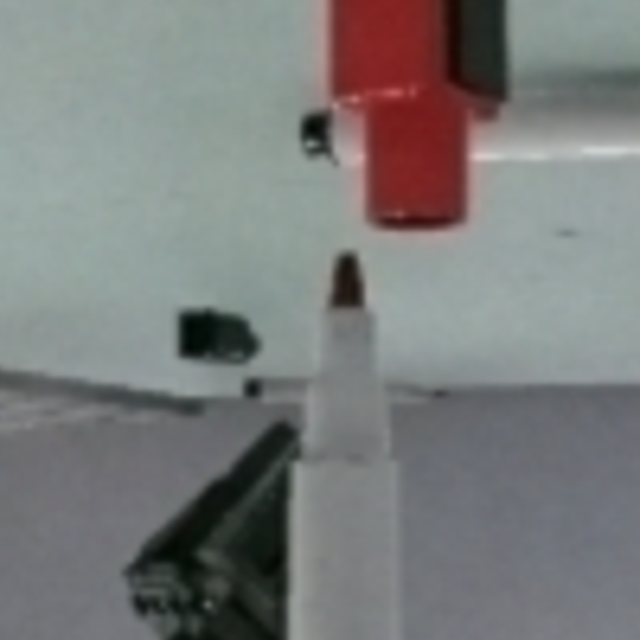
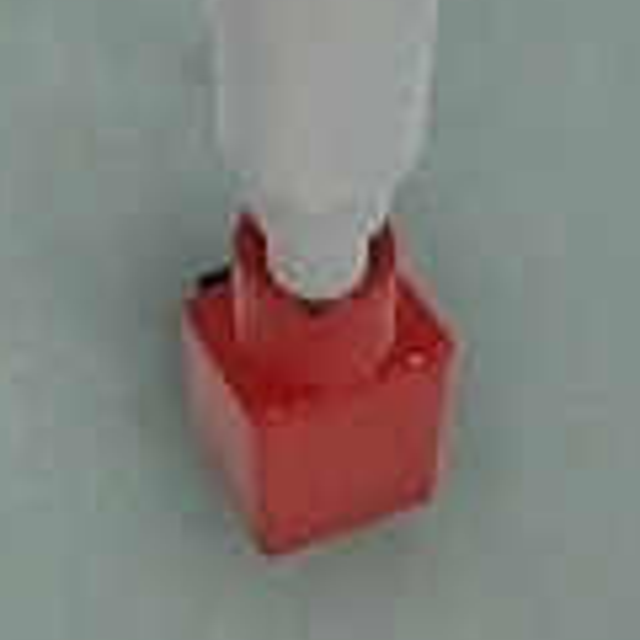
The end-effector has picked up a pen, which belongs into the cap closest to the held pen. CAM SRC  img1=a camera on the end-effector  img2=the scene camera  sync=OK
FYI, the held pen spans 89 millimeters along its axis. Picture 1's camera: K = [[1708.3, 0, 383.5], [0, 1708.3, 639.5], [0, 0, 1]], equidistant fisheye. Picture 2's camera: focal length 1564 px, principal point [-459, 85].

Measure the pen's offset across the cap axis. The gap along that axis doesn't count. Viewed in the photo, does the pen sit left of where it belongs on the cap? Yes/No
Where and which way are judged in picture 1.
Yes

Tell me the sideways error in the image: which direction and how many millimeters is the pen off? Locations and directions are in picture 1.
Left, 6 mm
